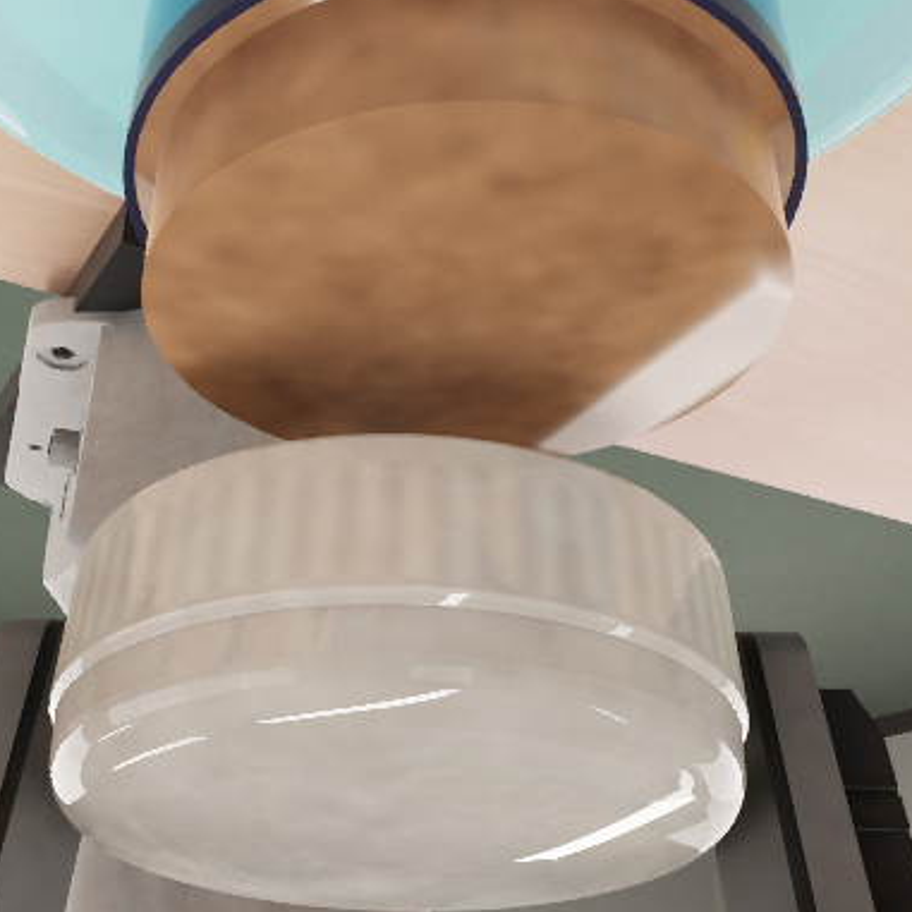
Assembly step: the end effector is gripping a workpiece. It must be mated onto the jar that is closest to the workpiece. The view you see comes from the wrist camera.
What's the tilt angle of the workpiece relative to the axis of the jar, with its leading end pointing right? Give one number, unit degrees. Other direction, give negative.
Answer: 1
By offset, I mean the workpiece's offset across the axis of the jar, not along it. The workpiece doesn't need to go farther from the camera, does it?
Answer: No, it doesn't.
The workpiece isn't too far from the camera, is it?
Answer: Yes, it is.
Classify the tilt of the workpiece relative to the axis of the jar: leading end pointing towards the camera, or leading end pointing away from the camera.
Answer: Away
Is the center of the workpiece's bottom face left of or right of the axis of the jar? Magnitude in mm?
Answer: Left, 7 mm
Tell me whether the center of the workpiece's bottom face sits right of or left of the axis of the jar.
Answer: Left
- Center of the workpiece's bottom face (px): (401, 617)
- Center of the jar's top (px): (463, 332)
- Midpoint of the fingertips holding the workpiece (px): (399, 659)
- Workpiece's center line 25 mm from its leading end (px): (395, 847)
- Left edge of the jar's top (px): (147, 335)
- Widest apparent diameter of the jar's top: 653 px
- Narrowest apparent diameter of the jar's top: 367 px
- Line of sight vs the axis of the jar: 57°
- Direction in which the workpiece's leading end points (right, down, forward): [0.02, -0.82, 0.57]
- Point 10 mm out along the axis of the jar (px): (465, 422)
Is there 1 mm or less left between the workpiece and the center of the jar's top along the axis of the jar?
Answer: No
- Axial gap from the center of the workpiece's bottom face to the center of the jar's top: 21 mm
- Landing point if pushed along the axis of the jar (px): (402, 448)
